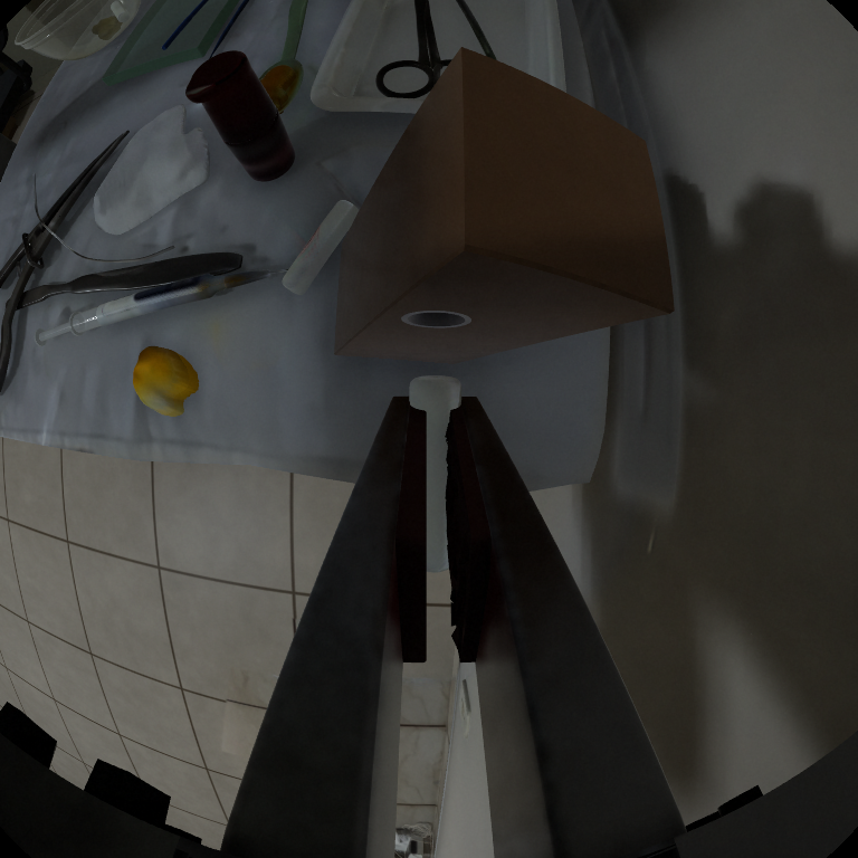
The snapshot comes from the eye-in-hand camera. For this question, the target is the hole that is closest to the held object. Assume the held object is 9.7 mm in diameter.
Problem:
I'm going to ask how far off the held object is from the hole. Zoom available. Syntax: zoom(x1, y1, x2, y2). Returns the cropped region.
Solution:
zoom(250, 170, 650, 570)
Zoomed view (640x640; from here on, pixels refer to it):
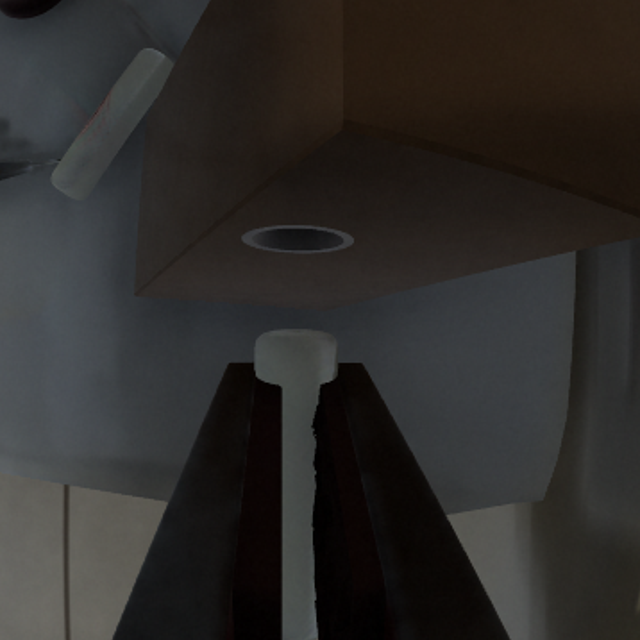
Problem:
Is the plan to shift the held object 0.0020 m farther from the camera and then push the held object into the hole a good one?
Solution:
No. Swing the held object's back end 12.1° closer to the camera, pivoting on its leading end. Then make that move, and push it straight in.
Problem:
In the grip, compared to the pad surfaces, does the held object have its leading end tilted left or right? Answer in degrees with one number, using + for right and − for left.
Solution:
0.1
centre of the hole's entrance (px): (297, 240)
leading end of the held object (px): (296, 331)
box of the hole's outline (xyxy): [251, 228, 344, 250]
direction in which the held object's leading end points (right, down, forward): [0.00, -0.97, -0.23]
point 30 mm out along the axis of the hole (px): (292, 488)
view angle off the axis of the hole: 75.7°
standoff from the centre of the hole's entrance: 0.0115 m
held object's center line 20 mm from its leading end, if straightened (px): (292, 503)
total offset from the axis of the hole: 0.0020 m
